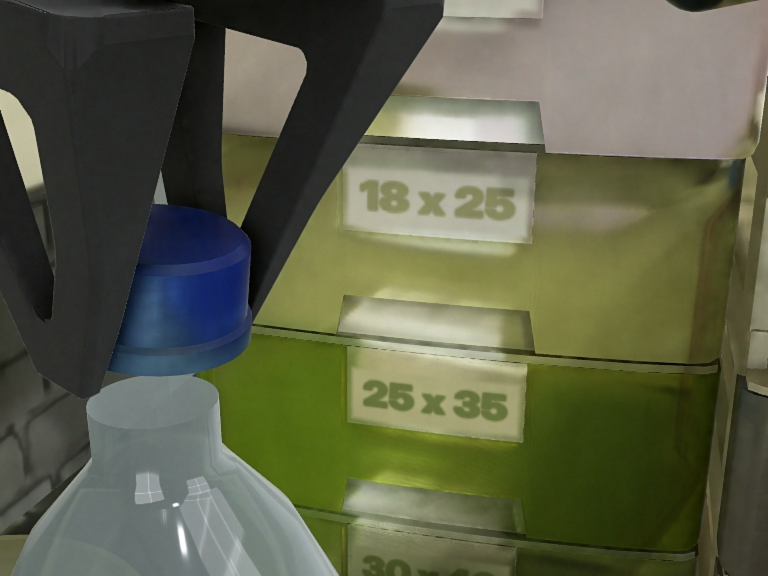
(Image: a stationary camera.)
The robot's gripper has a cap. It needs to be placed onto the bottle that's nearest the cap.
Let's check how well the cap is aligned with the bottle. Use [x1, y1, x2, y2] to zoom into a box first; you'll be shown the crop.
[0, 190, 350, 540]
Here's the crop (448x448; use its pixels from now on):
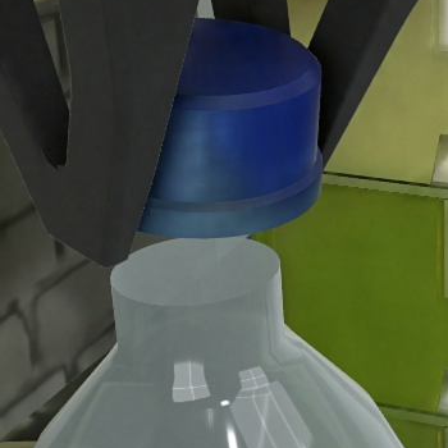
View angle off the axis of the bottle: 66°
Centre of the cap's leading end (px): (200, 180)
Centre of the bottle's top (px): (196, 268)
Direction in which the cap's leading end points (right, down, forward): [-0.11, 0.91, 0.39]
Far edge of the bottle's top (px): (193, 235)
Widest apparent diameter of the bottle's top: 170 px
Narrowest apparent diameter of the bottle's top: 69 px
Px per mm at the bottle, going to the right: 6.6
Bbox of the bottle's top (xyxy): [110, 234, 279, 306]
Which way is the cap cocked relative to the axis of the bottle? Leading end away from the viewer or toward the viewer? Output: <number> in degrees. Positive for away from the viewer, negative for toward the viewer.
+6
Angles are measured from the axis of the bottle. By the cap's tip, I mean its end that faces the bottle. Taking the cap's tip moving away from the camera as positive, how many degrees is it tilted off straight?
6°
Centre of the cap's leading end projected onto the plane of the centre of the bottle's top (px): (209, 287)
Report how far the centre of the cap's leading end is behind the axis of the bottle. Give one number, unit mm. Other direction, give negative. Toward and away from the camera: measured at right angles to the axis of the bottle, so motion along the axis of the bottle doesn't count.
-7
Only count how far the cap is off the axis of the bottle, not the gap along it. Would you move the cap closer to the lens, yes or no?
No
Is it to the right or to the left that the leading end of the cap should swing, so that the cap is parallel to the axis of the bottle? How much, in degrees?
5° right
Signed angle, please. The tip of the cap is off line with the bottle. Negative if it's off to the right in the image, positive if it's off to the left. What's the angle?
5°
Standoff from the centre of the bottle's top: 17 mm
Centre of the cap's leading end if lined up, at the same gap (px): (187, 164)
